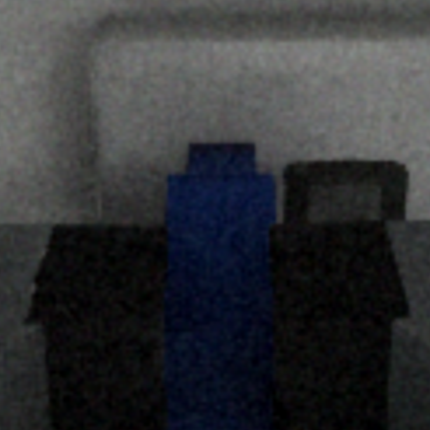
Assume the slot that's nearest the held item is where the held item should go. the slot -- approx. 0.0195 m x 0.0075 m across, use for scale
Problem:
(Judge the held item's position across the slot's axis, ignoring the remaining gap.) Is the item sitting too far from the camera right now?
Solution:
No

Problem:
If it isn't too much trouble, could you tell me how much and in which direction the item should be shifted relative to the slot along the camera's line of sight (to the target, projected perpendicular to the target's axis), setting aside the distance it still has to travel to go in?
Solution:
6 mm away from the camera

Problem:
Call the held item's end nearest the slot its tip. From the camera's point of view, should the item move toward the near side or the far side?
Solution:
Toward the far side.

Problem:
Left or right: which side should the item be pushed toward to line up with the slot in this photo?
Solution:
right

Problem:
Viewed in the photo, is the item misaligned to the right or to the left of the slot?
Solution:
Left
